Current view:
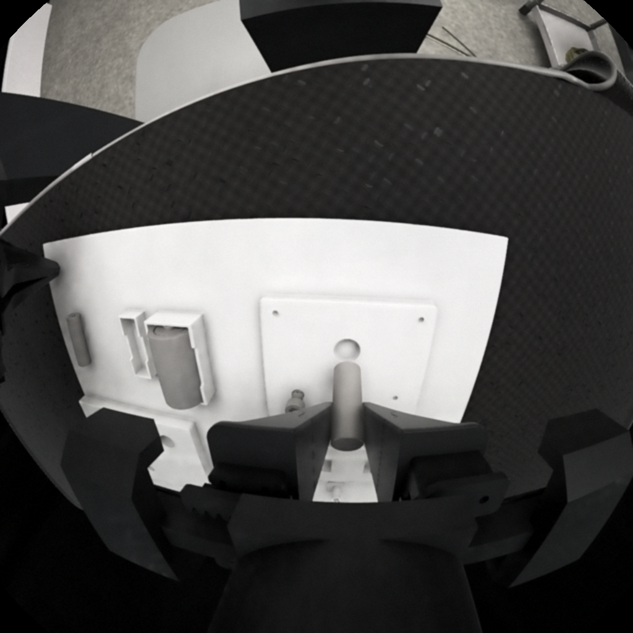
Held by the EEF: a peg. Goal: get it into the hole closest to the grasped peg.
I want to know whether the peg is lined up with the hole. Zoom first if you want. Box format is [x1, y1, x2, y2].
[290, 290, 450, 450]
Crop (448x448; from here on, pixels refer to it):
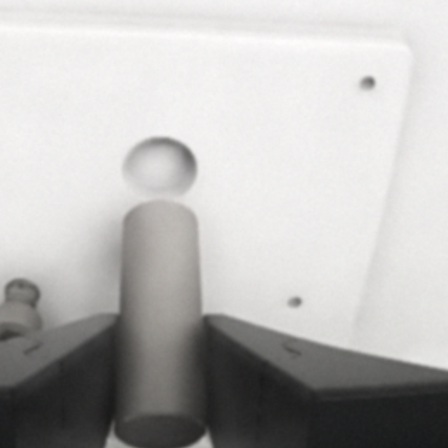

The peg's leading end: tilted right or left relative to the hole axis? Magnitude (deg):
1 degree right

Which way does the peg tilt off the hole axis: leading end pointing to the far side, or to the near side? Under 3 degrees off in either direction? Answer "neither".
near side

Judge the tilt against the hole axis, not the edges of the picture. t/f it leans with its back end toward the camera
false

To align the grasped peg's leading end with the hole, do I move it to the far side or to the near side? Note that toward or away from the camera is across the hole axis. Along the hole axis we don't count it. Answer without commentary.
near side

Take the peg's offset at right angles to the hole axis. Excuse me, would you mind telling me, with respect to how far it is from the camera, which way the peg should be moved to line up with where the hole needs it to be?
Nearer the camera

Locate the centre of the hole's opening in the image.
[159, 170]

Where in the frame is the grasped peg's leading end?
[160, 223]

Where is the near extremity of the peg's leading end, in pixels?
[158, 198]

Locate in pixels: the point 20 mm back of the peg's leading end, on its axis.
[160, 300]

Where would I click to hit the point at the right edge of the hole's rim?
[197, 168]

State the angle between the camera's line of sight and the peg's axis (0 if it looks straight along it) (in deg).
49

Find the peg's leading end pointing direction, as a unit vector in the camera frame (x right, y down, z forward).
[0.07, -0.62, 0.78]

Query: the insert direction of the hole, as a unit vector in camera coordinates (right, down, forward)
[0.07, -0.38, 0.92]

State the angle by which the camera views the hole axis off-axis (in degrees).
29

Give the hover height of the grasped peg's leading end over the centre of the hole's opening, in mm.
17.1

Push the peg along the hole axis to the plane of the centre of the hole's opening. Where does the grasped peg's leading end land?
[158, 183]

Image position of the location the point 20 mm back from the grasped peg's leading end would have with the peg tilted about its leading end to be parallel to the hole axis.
[162, 280]
